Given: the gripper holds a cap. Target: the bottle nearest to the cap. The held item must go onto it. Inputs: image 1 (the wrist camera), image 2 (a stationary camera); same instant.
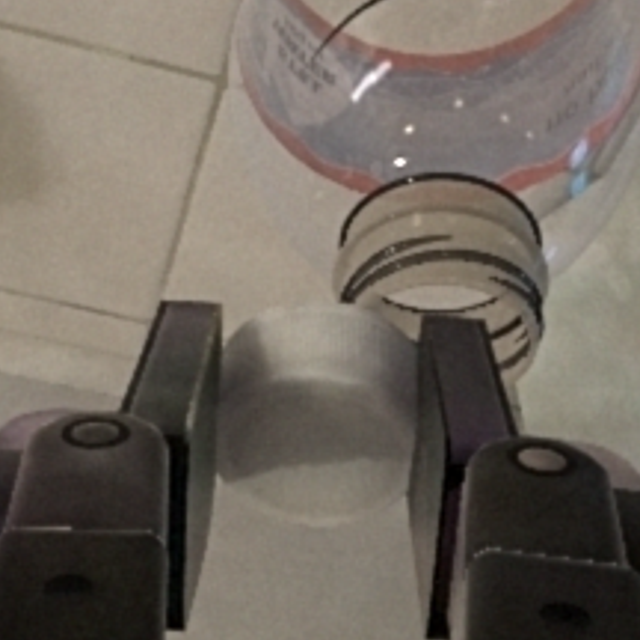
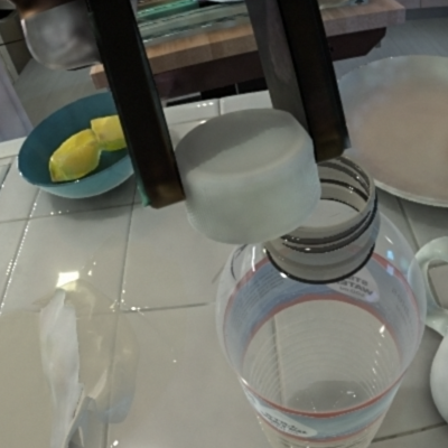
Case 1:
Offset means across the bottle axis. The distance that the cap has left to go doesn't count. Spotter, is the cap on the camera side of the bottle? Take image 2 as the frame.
Yes
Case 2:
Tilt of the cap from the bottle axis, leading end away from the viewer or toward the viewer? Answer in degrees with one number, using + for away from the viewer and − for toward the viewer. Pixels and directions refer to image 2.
-7.5
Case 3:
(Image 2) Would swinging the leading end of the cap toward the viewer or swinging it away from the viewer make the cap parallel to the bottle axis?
away
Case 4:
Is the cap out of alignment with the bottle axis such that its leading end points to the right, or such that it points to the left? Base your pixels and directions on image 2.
right
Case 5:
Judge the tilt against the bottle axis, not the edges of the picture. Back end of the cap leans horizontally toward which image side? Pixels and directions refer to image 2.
Left
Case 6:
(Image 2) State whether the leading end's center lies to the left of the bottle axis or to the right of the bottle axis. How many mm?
13 mm left
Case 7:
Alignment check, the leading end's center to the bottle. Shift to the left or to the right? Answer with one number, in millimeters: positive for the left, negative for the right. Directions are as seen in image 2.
-13
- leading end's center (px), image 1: (321, 381)
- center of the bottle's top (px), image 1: (439, 347)
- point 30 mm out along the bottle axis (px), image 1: (439, 559)
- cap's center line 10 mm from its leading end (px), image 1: (317, 440)
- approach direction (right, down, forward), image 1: [0.08, -0.74, 0.66]
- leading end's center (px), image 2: (253, 197)
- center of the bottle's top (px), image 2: (317, 185)
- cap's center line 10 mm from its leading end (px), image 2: (243, 153)
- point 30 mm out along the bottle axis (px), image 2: (309, 55)
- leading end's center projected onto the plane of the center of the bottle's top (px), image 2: (256, 214)
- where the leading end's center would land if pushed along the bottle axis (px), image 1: (323, 350)
